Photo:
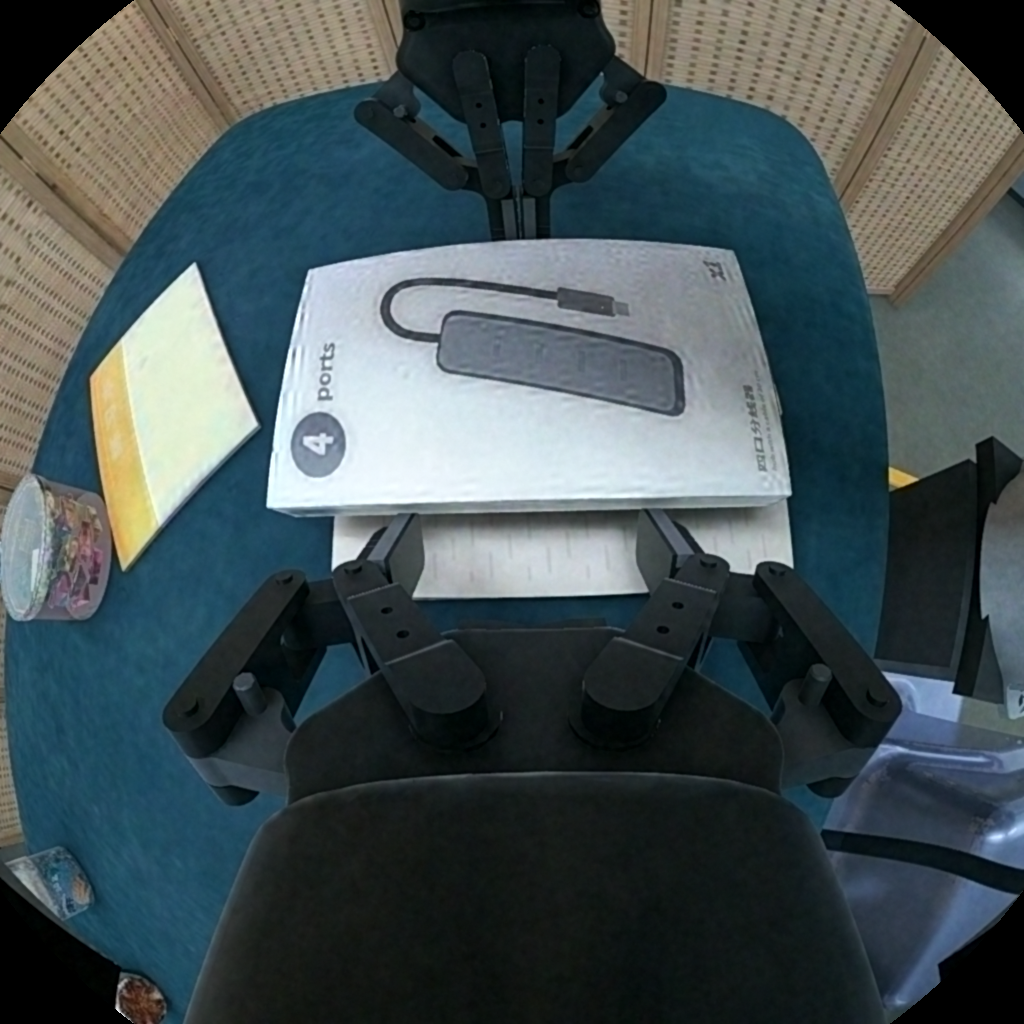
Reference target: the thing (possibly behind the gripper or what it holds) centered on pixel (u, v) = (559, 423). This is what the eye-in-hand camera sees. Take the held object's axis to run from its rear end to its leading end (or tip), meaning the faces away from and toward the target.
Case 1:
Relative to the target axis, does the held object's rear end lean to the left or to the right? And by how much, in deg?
right, 1.6°

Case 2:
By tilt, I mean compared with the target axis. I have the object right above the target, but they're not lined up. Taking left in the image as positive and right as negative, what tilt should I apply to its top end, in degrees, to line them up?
1.6°

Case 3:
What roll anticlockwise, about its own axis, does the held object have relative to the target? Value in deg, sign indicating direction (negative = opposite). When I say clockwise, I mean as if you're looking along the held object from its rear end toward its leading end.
-0.5

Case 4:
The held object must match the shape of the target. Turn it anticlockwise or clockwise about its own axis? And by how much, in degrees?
anticlockwise, 0.5°

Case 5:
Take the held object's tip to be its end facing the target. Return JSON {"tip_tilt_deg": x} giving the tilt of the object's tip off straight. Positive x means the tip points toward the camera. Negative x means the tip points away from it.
{"tip_tilt_deg": -2.0}

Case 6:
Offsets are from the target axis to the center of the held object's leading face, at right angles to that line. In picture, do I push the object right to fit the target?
Yes

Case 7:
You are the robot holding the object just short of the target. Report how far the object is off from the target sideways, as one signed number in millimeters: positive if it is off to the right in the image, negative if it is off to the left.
-11.4 mm

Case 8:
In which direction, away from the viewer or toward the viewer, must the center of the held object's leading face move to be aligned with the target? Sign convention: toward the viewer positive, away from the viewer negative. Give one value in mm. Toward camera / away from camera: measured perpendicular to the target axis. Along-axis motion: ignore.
11.4

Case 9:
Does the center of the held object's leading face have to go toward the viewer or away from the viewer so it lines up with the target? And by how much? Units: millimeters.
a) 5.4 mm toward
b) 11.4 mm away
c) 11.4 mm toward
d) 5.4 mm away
c

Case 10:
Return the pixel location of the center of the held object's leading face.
(530, 375)

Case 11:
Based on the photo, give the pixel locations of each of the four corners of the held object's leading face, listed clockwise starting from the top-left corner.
(327, 294), (728, 280), (774, 506), (295, 517)

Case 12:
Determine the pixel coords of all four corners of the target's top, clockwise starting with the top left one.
(356, 314), (741, 298), (796, 580), (329, 596)

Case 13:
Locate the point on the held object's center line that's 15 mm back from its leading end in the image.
(529, 356)

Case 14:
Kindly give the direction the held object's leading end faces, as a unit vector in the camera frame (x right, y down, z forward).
[0.06, 0.16, 0.98]

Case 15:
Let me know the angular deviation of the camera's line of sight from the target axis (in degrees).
22.9°

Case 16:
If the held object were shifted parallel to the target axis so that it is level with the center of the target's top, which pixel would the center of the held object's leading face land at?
(533, 401)

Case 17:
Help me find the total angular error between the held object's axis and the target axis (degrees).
2.6°
